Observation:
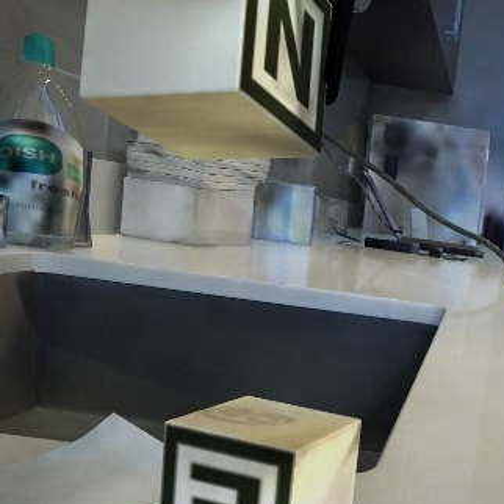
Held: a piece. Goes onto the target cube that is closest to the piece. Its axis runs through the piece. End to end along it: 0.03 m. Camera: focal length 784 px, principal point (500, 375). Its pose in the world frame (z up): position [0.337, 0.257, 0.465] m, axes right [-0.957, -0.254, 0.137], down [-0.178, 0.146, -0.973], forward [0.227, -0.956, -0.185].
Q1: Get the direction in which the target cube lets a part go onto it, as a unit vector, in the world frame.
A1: [0.00, 0.00, -1.00]
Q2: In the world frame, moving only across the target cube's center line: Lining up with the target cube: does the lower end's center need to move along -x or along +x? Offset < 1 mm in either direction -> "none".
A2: -x
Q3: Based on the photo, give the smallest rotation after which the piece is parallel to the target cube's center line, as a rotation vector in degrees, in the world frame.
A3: [-14, -8, 0]
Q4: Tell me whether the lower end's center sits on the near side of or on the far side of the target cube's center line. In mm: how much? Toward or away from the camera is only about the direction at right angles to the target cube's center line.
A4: 8.6 mm to the near side
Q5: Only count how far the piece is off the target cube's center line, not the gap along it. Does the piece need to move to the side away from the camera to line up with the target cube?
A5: Yes
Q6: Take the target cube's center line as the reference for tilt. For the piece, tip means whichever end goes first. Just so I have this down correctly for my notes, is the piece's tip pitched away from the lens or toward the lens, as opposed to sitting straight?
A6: Toward
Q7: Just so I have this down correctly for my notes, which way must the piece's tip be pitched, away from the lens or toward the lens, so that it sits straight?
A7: Away
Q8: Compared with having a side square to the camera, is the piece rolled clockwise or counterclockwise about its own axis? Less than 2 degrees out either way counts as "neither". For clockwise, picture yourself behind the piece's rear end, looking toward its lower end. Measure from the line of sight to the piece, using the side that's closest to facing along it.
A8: Clockwise
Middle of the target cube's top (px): (269, 419)
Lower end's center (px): (209, 130)
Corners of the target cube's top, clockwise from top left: (160, 420), (246, 394), (364, 419), (297, 450)
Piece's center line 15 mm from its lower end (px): (216, 49)
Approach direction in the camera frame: [-0.14, 0.97, 0.18]
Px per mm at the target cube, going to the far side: 1.3
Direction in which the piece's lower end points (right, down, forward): [-0.06, 1.00, -0.08]
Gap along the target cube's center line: 55.2 mm
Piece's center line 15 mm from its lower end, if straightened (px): (214, 42)
